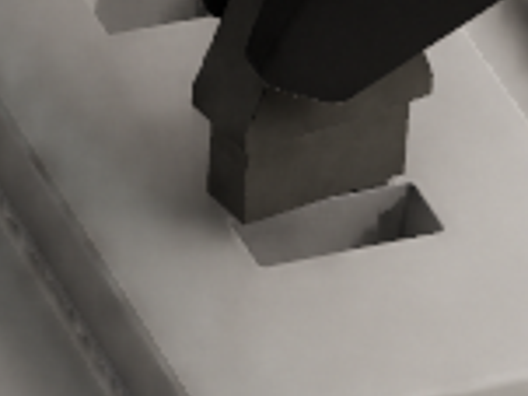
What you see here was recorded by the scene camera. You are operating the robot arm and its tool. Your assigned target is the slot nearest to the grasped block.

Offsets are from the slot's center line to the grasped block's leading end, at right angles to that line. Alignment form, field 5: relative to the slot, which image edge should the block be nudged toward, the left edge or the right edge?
Right edge
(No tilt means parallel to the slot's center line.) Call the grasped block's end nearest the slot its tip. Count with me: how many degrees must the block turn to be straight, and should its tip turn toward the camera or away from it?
5 degrees, away from the camera.
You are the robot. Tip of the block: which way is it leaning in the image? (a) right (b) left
a
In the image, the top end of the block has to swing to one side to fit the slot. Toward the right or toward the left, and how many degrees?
Toward the right, 5°
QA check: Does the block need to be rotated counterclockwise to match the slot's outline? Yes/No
No
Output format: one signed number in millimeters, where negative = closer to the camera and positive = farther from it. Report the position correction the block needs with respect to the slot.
-4
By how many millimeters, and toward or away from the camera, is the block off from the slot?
4 mm away from the camera.
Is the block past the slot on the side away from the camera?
Yes
